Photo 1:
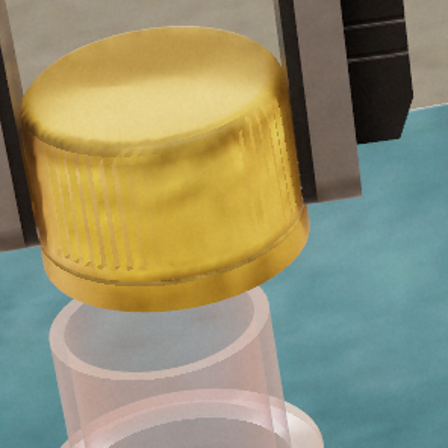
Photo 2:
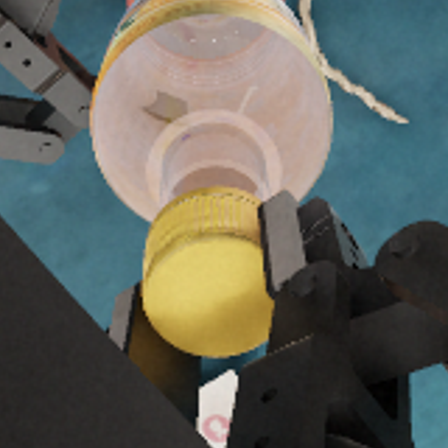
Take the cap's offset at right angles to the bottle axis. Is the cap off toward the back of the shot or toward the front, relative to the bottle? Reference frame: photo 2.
Toward the back
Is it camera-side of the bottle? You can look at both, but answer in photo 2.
No.
